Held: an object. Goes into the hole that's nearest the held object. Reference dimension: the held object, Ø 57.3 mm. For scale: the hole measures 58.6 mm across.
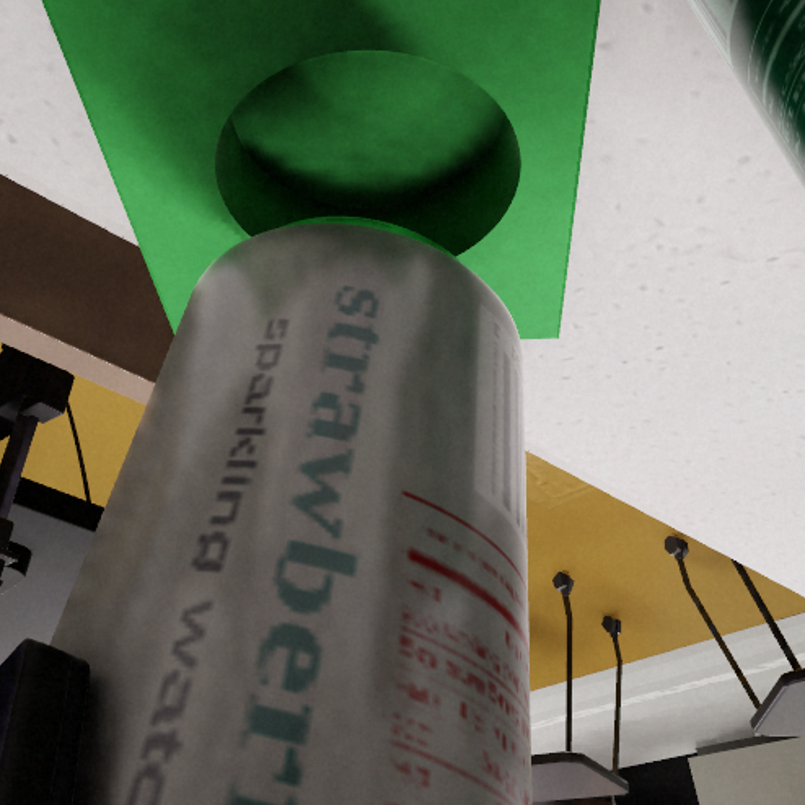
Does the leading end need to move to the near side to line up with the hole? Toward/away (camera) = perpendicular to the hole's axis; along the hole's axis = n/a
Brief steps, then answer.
Leading end at (357, 308), hole at (366, 178)
Gap along the axis ≈ 23.4 mm
Pushed straight in, it lands at (358, 215)
Its miss has a component of 37.7 px to the far side
Scale that way ≈ 3.65 px/mm
Offset = 37.7 / 3.65 = 10.3 mm
Answer: Yes
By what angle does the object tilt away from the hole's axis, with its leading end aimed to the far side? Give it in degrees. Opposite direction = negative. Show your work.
If it were straight, the object would be seen about 52° from end-on
It's seen about 51° from end-on
Its rear end leans 52 - 51 = 1° to the near side, so its leading end points to the far side
Answer: 1
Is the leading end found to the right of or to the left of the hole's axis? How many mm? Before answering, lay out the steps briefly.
Leading end at (357, 308), hole at (366, 178)
Gap along the axis ≈ 23.4 mm
Pushed straight in, it lands at (358, 215)
Its miss has a component of 7.5 px left
Scale that way ≈ 5.06 px/mm
Offset = 7.5 / 5.06 = 1.5 mm
Answer: Left, 1.5 mm
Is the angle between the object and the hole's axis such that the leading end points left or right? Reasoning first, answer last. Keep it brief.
Leading end at (357, 308)
50 mm back along its center line: (303, 604)
If it were straight, that would be at (355, 614)
The difference has a component of 52.4 px left
At about 7.63 px/mm, that's 52.4 / 7.63 = 6.9 mm
Its rear end leans asin(6.9 / 50) = 8° that way, so its leading end points right
Answer: Right
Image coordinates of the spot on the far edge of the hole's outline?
(365, 277)
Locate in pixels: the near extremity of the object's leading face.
(358, 212)
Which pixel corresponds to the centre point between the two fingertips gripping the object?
(255, 752)
